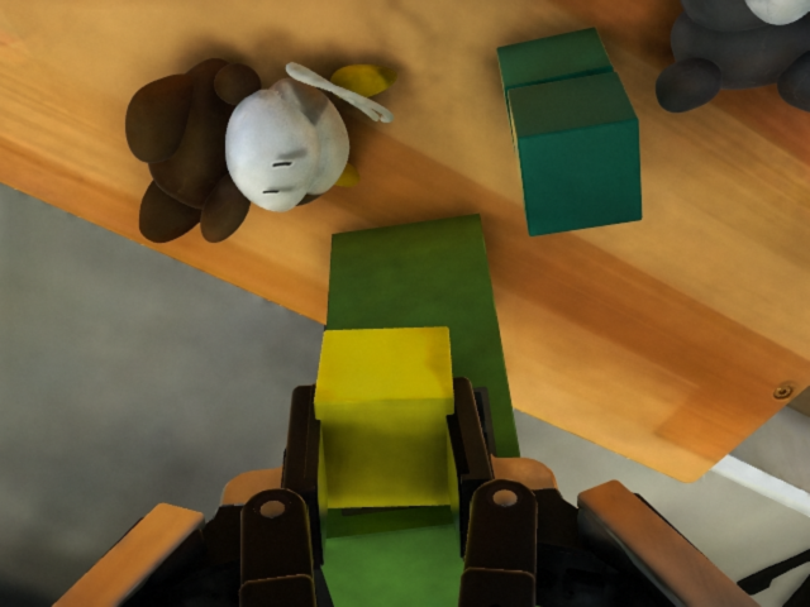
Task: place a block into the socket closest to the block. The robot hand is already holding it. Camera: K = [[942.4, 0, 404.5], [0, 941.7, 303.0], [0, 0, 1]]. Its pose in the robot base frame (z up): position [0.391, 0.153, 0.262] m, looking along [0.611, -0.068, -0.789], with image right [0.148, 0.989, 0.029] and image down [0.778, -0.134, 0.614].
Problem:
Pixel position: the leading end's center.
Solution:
[390, 465]
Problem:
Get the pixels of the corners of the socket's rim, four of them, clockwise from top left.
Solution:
[351, 407], [481, 391], [494, 492], [348, 510]
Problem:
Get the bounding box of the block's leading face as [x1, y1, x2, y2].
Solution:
[324, 426, 455, 509]
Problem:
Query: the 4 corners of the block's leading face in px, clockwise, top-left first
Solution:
[333, 429], [450, 426], [455, 506], [324, 509]
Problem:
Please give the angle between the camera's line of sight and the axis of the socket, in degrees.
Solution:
43.7 deg
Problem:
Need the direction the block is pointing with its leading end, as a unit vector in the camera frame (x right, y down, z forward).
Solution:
[0.04, 0.87, 0.50]
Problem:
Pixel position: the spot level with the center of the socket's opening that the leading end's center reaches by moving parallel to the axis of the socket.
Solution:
[394, 479]
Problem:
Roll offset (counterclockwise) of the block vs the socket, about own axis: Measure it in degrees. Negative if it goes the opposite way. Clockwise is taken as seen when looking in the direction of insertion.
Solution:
-0.9
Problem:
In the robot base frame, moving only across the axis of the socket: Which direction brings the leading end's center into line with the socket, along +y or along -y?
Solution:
+y
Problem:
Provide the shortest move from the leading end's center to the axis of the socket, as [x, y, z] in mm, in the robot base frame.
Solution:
[0.0, 6.2, -9.4]
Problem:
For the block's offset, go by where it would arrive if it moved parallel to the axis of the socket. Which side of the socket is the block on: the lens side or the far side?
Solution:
the lens side
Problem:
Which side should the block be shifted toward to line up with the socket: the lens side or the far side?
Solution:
the far side
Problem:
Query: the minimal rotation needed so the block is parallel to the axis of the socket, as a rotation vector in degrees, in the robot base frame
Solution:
[0, 8, 7]
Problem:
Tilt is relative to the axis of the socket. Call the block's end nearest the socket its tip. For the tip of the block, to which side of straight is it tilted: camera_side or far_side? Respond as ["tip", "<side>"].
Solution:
["tip", "camera_side"]
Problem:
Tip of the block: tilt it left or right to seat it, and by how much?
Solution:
Right by 7.5°
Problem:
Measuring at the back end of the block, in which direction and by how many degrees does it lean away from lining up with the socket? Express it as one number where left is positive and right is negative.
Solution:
-7.5°
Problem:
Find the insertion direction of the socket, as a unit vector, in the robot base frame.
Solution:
[1.00, 0.00, 0.00]
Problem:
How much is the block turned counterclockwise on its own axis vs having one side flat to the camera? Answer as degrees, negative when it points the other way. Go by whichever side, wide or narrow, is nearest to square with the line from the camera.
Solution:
-3.0
